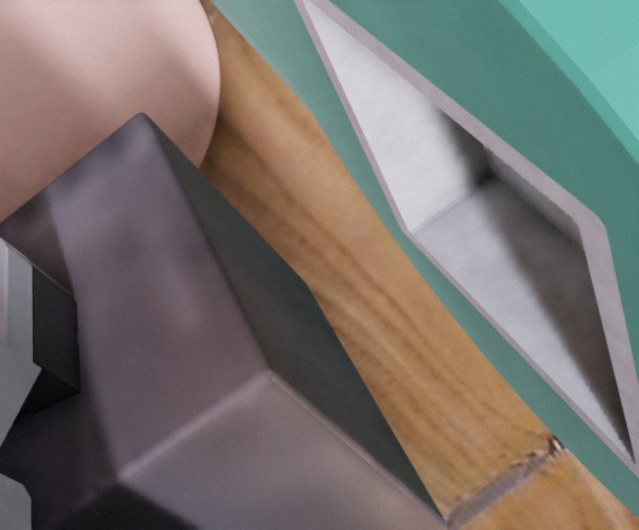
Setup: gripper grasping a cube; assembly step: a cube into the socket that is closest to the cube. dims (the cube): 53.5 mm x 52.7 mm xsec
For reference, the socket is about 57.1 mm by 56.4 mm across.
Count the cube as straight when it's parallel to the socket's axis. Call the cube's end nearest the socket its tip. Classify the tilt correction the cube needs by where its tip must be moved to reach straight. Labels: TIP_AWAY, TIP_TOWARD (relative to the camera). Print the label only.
TIP_AWAY
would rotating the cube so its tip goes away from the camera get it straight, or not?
yes
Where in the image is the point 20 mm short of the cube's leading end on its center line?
(185, 392)
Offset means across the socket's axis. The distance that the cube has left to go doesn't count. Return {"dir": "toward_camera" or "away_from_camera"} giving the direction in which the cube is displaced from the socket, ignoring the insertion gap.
{"dir": "away_from_camera"}
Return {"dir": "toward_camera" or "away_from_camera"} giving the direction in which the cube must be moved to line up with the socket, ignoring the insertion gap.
{"dir": "toward_camera"}
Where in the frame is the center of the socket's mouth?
(466, 227)
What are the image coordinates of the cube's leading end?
(294, 315)
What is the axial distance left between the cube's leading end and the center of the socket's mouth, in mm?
26.2
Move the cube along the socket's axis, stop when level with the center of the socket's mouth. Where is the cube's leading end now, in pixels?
(447, 209)
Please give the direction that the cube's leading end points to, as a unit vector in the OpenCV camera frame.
[0.78, -0.58, -0.22]
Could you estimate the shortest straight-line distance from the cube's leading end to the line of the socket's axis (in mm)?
4.7
